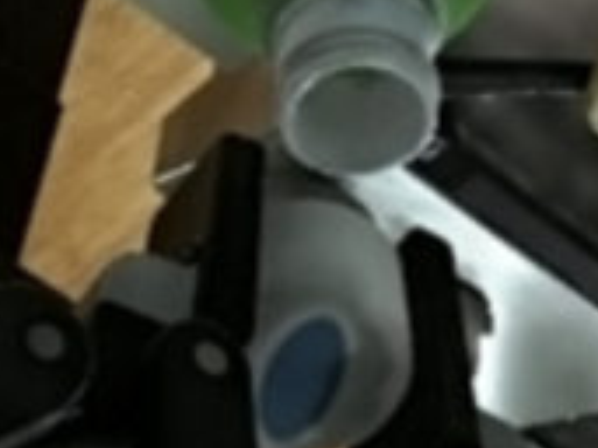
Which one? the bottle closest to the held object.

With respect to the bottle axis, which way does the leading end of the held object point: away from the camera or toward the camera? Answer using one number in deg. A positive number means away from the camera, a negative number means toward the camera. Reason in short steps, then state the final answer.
Leading end at (297, 286)
10 mm back along its center line: (300, 339)
If it were straight, that would be at (296, 347)
The difference has a component of 7.0 px toward the camera
At about 5.02 px/mm, that's 7.0 / 5.02 = 1.4 mm
Its rear end leans asin(1.4 / 10) = 8° that way, so its leading end points away from the camera
Answer: 8
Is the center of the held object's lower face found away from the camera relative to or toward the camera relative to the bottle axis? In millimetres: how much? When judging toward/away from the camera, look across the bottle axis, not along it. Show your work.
Leading end at (297, 286), bottle at (358, 120)
Gap along the axis ≈ 26.4 mm
Pushed straight on, it lands at (299, 152)
Its miss has a component of 29.6 px away from the camera
Scale that way ≈ 4.66 px/mm
Offset = 29.6 / 4.66 = 6.4 mm
Answer: 6.4 mm away
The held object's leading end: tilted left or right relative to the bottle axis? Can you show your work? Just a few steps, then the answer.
Leading end at (297, 286)
10 mm back along its center line: (300, 339)
If it were straight, that would be at (296, 347)
The difference has a component of 3.3 px right
At about 7.43 px/mm, that's 3.3 / 7.43 = 0.4 mm
Its rear end leans asin(0.4 / 10) = 2° that way, so its leading end points left
Answer: Left
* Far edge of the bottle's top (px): (358, 179)
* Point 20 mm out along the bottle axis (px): (363, 215)
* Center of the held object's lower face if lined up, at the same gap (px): (365, 250)
